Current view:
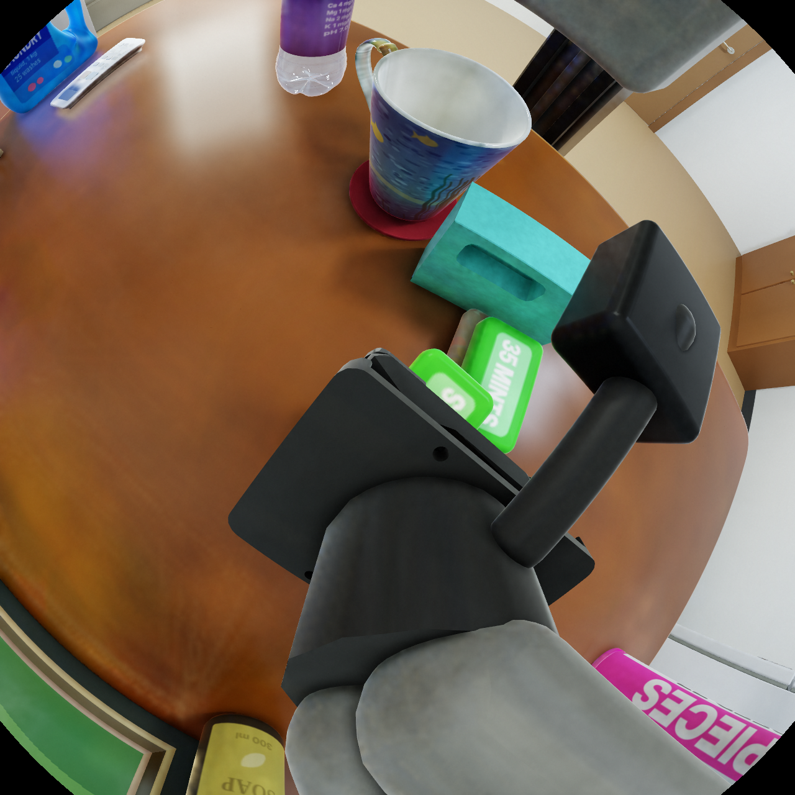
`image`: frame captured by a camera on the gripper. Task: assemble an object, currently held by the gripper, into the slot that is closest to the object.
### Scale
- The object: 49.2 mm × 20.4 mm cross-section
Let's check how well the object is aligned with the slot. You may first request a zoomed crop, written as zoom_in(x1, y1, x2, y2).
zoom_in(360, 180, 610, 430)
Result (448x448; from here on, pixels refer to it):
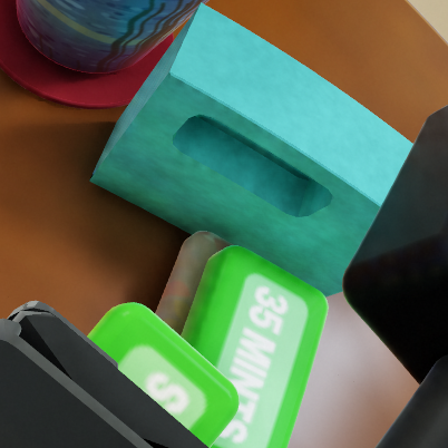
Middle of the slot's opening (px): (253, 168)
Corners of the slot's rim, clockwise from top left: (197, 108), (341, 198), (298, 221), (165, 143)
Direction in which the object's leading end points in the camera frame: [0.64, -0.77, -0.01]
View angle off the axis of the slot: 56°
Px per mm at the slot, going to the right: 3.1
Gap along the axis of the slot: 61 mm
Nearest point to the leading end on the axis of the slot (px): (193, 336)
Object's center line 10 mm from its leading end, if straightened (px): (175, 375)
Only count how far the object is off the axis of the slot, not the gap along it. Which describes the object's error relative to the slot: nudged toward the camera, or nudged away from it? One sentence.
It's nudged away from the camera.
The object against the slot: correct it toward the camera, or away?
toward the camera
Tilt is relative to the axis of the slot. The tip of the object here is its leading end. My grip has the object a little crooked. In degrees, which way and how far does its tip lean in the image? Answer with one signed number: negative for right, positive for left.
-18°
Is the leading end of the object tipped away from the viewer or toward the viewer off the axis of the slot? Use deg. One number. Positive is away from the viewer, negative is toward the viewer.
-7
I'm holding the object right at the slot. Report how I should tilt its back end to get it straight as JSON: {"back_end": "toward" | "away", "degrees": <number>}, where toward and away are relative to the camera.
{"back_end": "toward", "degrees": 7}
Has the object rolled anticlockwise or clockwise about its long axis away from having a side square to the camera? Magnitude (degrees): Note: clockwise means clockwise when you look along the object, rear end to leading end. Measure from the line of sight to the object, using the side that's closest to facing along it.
13° clockwise
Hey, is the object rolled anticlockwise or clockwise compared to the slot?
Anticlockwise
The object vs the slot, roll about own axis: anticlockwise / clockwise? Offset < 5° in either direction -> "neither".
neither
